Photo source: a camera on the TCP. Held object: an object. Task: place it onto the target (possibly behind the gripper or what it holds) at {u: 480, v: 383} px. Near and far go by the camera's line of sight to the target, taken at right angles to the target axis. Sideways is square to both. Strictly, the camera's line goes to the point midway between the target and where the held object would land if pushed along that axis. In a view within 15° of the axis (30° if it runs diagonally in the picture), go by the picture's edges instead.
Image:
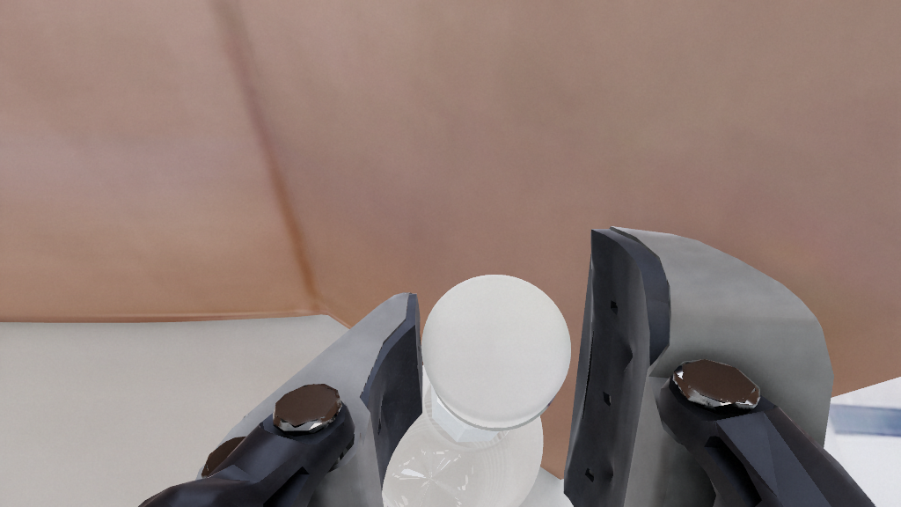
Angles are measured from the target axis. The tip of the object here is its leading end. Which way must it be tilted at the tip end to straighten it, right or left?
left
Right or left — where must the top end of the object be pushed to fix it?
It must be pushed to the right.
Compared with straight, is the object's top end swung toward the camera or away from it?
The top end is swung toward the camera.
